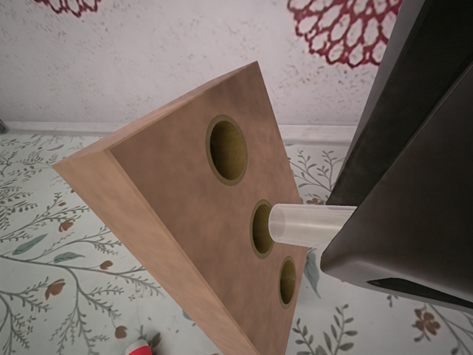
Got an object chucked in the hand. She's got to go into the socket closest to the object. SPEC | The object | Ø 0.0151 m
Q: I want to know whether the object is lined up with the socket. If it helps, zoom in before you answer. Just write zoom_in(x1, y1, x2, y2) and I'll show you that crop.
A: zoom_in(250, 150, 370, 270)
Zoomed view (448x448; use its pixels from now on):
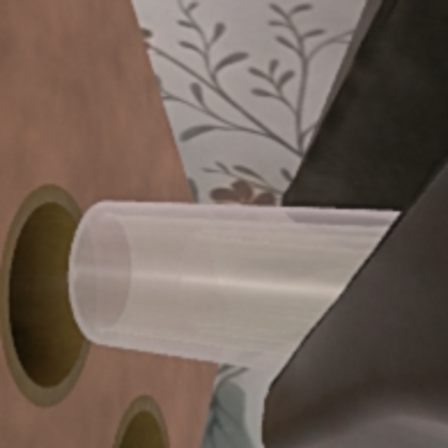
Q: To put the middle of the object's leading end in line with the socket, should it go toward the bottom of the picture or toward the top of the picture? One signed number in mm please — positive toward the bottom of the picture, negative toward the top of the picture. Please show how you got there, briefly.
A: Leading end at (104, 271), socket at (53, 292)
Gap along the axis ≈ 2.2 mm
Pushed straight in, it lands at (85, 270)
Its miss has a component of 23.7 px toward the top of the picture
Scale that way ≈ 9.72 px/mm
Offset = 23.7 / 9.72 = 2.4 mm
Final answer: 2.4
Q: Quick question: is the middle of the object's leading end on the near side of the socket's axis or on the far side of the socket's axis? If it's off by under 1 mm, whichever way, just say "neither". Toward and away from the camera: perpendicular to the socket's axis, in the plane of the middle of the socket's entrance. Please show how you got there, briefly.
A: Leading end at (104, 271), socket at (53, 292)
Gap along the axis ≈ 2.2 mm
Pushed straight in, it lands at (85, 270)
Its miss has a component of 32.2 px to the far side
Scale that way ≈ 4.12 px/mm
Offset = 32.2 / 4.12 = 7.8 mm
Final answer: far side
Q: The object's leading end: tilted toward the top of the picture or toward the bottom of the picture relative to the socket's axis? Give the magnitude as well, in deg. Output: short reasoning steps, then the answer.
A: Leading end at (104, 271)
20 mm back along its center line: (297, 288)
If it were straight, that would be at (302, 280)
The difference has a component of 8.7 px toward the bottom of the picture
At about 10.98 px/mm, that's 8.7 / 10.98 = 0.8 mm
Its rear end leans asin(0.8 / 20) = 2° that way, so its leading end points toward the top of the picture
Final answer: 2° up
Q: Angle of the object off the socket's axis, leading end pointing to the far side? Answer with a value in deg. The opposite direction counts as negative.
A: 6
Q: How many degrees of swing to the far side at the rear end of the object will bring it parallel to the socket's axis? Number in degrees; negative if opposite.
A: 6
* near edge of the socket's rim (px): (8, 291)
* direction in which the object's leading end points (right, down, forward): [-0.77, 0.05, 0.63]
